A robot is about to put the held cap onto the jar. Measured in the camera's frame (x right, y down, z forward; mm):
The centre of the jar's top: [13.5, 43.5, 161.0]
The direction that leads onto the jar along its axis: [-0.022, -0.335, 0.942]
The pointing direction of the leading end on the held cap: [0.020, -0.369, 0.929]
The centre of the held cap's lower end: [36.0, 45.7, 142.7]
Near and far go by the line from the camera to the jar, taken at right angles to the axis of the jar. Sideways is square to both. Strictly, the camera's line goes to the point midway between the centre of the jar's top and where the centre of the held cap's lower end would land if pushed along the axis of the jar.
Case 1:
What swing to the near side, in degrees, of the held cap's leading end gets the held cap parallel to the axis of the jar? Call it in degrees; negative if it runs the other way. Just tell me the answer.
-1
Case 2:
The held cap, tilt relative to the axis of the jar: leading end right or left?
Right
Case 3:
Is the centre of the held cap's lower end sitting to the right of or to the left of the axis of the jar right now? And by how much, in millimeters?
Right, 22 mm
